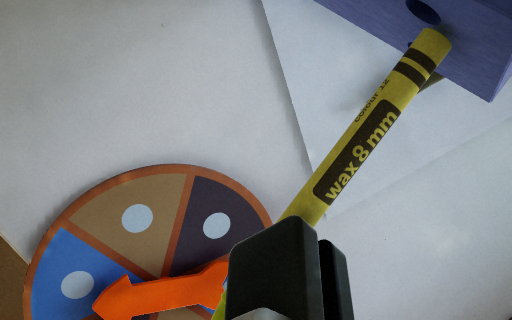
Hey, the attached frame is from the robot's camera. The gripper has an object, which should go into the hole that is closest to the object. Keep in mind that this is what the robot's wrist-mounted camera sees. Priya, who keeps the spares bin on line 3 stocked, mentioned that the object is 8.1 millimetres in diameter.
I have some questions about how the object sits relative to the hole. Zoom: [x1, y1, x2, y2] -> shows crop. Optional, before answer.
[332, 0, 512, 180]
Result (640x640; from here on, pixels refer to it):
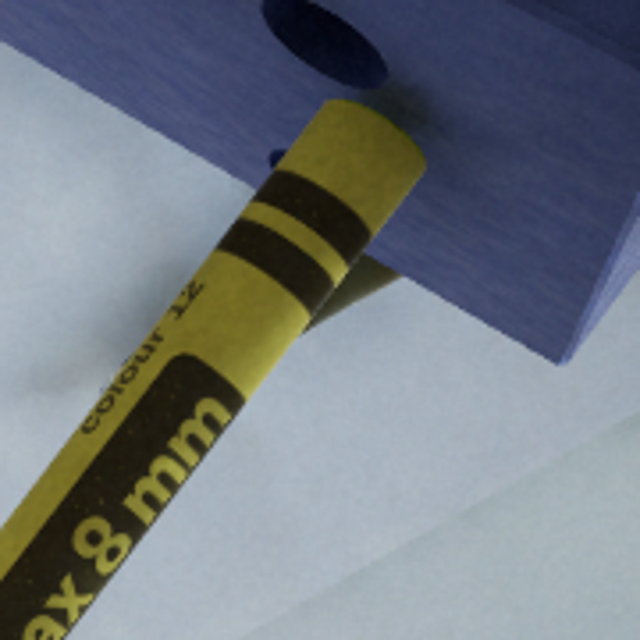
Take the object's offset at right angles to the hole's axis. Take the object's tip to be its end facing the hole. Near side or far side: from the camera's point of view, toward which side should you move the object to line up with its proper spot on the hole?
Near side
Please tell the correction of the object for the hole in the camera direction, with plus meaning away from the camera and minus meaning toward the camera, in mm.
-2.2 mm
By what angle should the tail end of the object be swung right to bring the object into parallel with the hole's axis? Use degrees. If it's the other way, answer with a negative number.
1
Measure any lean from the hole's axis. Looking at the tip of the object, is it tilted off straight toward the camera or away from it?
Toward
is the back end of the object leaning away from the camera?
yes
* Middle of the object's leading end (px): (377, 132)
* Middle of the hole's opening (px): (324, 42)
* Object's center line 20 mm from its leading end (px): (194, 372)
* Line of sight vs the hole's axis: 69°
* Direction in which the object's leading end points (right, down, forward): [0.60, -0.80, -0.07]
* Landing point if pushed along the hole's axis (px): (397, 106)
